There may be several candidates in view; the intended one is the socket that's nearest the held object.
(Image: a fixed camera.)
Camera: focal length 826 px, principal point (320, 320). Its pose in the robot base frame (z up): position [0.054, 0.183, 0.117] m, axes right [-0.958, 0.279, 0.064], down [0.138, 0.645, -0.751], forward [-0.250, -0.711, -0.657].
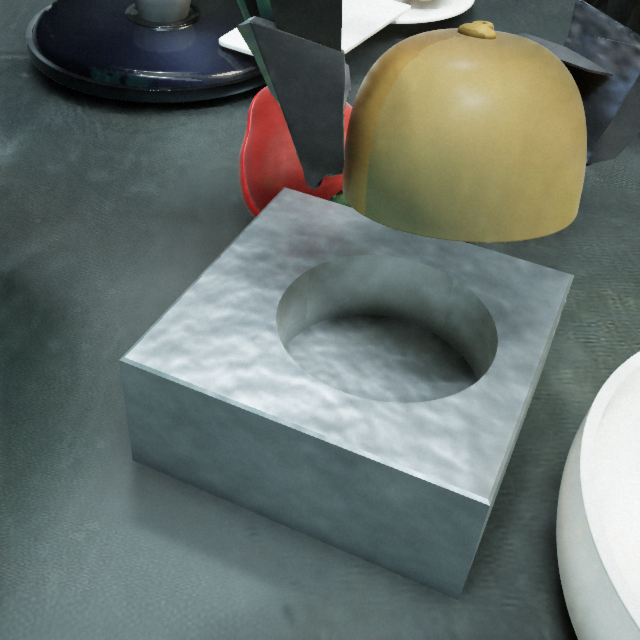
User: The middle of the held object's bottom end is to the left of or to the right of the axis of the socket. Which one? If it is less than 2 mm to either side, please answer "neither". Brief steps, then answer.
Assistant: Leading end at (458, 198), socket at (387, 321)
Gap along the axis ≈ 37.6 mm
Pushed straight in, it lands at (430, 337)
Its miss has a component of 44.5 px to the right
Scale that way ≈ 4.33 px/mm
Offset = 44.5 / 4.33 = 10.3 mm
Answer: right
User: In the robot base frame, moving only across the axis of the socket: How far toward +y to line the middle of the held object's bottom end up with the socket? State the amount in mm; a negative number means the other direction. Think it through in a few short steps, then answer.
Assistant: Move to the right ≈ -10.3 mm, along [-0.89, 0.46, 0.00]
Move further from the camera ≈ 2.8 mm, along [-0.46, -0.89, 0.00]
y: -10.3 × 0.46 + 2.8 × -0.89 = -7.2 mm
Answer: -7.2
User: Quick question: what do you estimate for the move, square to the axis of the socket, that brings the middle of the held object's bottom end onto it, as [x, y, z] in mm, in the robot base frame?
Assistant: [7.8, -7.2, 0.0]
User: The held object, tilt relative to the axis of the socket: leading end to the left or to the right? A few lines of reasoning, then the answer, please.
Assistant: Leading end at (458, 198)
30 mm back along its center line: (476, 43)
If it were straight, that would be at (488, 54)
The difference has a component of 12.1 px to the left
At about 5.63 px/mm, that's 12.1 / 5.63 = 2.1 mm
Its upper end leans asin(2.1 / 30) = 4° that way, so its leading end points to the right
Answer: right
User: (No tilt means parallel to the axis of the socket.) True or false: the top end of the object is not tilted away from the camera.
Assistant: False
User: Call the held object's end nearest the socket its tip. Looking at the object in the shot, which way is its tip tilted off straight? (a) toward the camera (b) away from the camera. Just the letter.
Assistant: a
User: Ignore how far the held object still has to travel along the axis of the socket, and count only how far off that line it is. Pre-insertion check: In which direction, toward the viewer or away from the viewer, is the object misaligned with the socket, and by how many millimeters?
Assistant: Toward the viewer, 2.8 mm
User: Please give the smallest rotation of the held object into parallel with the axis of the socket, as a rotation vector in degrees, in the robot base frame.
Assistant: [-11, 1, 0]
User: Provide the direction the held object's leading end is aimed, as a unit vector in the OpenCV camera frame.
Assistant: [-0.03, 0.87, 0.50]
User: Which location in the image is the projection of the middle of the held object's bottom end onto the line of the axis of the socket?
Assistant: (409, 183)
